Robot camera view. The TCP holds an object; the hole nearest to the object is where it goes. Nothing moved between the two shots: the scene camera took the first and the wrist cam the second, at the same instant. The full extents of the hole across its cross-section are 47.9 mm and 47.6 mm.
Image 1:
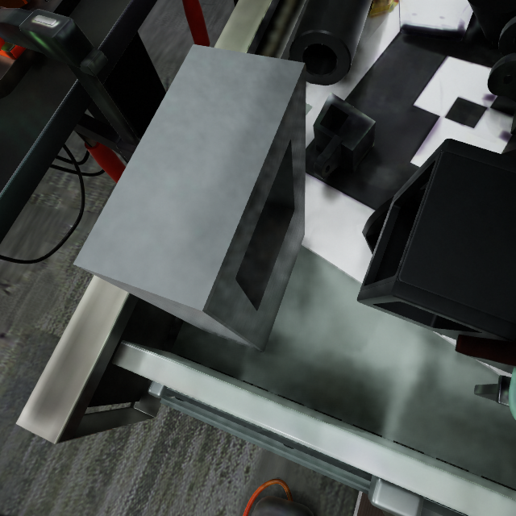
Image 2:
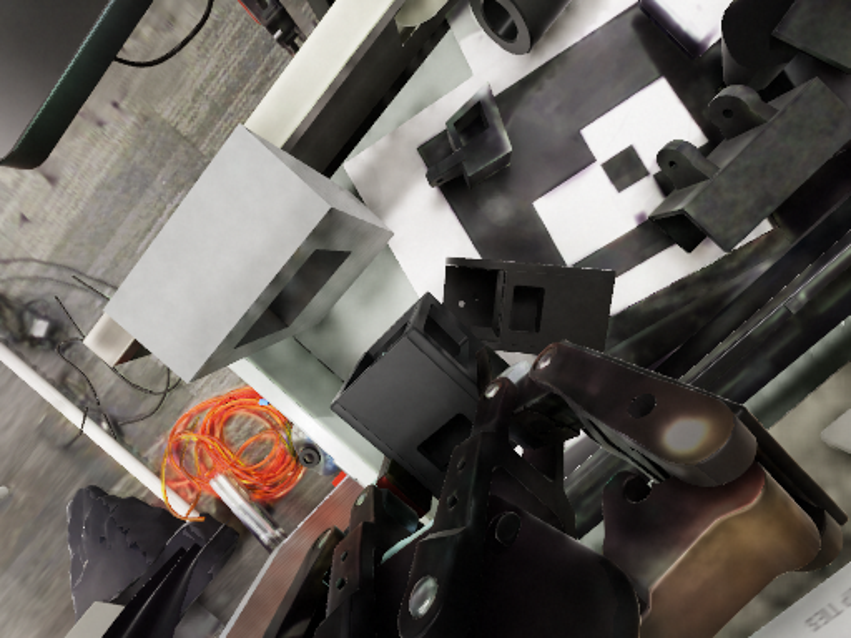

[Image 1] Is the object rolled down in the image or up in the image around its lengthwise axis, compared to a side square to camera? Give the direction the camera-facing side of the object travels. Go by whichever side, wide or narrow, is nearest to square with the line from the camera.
Up

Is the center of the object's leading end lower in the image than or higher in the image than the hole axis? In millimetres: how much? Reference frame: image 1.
12 mm higher

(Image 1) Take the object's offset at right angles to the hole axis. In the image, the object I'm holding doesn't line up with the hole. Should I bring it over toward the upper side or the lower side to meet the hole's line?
lower

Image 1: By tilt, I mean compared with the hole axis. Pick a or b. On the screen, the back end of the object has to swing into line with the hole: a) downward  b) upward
b

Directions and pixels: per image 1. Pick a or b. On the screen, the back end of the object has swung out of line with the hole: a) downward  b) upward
a

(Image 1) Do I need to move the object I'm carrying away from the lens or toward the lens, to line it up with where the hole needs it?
I need to move it away from the lens.

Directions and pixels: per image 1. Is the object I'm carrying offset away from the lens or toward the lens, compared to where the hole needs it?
It's offset toward the lens.

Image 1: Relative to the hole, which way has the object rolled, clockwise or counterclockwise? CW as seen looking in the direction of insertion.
Counterclockwise

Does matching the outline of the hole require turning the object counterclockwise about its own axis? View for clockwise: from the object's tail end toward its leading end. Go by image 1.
No

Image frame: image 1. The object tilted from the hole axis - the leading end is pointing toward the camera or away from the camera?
Toward
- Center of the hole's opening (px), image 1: (271, 236)
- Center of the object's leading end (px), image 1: (392, 233)
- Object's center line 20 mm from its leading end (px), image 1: (455, 255)
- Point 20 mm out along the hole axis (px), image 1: (326, 252)
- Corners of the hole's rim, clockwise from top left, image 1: (291, 137), (294, 209), (257, 311), (235, 278)
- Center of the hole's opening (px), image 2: (299, 294)
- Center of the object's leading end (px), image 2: (382, 343)
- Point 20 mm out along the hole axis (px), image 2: (336, 327)
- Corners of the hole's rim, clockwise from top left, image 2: (315, 249), (352, 251), (288, 326), (232, 349)
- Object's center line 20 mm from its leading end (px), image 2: (419, 377)
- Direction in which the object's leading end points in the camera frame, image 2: [-0.72, -0.68, -0.15]
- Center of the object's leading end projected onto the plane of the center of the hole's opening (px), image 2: (308, 277)
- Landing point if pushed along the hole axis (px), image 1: (279, 202)

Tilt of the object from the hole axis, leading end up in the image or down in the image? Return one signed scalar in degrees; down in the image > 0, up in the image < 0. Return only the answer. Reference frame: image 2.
0
